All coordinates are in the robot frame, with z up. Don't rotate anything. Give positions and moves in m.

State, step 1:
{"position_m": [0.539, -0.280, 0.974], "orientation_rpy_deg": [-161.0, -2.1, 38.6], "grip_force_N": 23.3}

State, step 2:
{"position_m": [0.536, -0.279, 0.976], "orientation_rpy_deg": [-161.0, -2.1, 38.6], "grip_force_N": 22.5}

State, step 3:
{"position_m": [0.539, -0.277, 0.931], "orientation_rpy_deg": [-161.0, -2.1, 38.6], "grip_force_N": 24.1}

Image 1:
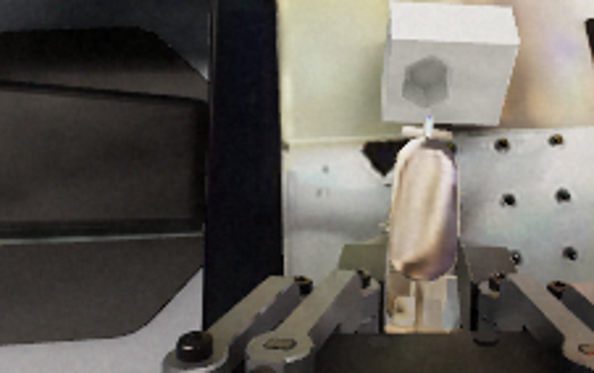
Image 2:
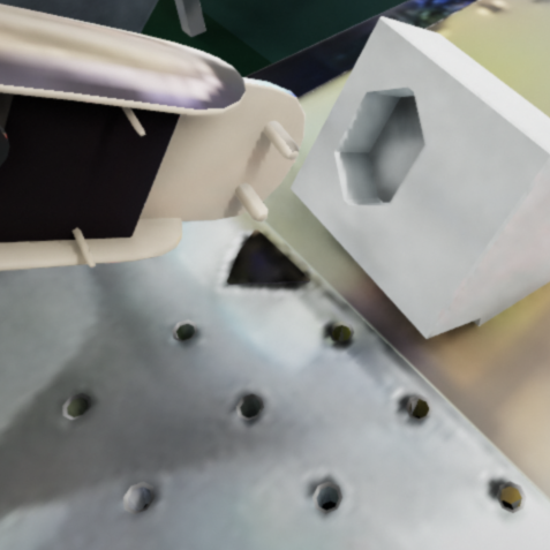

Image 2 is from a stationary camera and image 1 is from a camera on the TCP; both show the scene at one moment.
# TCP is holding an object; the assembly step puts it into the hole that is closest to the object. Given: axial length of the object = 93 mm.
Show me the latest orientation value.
[-161.0, -2.1, 38.6]
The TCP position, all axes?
[0.539, -0.277, 0.931]
